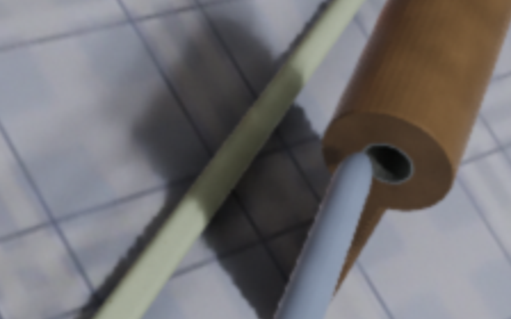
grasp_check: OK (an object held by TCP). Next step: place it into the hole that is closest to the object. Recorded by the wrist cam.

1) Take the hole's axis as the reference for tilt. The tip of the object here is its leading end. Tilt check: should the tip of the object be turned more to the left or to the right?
right
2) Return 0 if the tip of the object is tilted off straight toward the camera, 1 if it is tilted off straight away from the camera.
1
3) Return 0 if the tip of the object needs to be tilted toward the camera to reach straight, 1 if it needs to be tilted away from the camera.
0
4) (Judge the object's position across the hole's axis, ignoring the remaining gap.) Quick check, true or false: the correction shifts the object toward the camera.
False
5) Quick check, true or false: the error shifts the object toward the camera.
True
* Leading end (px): (361, 156)
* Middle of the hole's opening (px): (386, 163)
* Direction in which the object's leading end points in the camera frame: [0.16, -0.60, 0.78]
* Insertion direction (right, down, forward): [0.27, -0.74, 0.62]
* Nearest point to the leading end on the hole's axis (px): (382, 173)
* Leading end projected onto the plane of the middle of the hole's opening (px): (365, 146)
